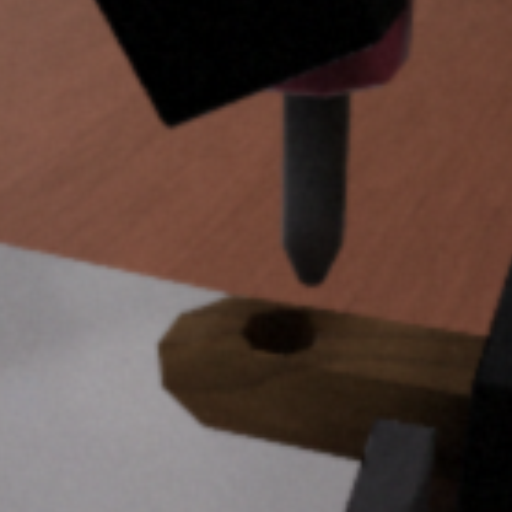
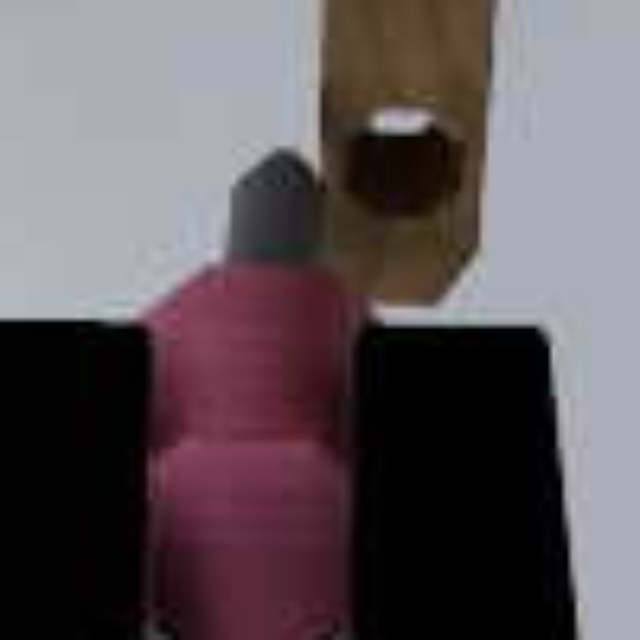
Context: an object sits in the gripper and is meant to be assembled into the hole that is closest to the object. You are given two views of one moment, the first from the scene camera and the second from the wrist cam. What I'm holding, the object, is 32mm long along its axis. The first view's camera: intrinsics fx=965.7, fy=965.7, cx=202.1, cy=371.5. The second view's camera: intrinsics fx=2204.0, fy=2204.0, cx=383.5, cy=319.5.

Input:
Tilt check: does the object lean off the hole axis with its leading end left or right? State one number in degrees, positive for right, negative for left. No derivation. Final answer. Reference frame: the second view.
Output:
1

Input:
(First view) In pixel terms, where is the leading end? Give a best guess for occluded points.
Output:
[311, 282]

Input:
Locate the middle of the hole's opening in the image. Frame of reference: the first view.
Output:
[282, 330]

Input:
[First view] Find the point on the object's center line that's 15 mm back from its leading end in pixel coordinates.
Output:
[316, 120]

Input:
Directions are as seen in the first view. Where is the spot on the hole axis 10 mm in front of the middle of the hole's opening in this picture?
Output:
[281, 225]

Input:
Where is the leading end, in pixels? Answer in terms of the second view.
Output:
[284, 163]

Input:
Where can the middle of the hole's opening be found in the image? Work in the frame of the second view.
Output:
[403, 163]

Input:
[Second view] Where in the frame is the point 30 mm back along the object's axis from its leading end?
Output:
[251, 526]

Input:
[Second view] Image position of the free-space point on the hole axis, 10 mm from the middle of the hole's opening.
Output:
[407, 267]

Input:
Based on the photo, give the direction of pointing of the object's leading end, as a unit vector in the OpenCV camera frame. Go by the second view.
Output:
[0.01, -0.57, 0.82]

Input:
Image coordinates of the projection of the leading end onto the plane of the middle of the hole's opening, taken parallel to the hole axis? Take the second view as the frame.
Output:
[284, 152]

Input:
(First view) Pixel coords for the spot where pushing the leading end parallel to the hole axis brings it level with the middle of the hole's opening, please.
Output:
[311, 294]

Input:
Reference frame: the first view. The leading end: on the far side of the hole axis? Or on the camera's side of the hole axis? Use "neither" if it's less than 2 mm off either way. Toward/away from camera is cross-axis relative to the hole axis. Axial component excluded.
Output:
Far side
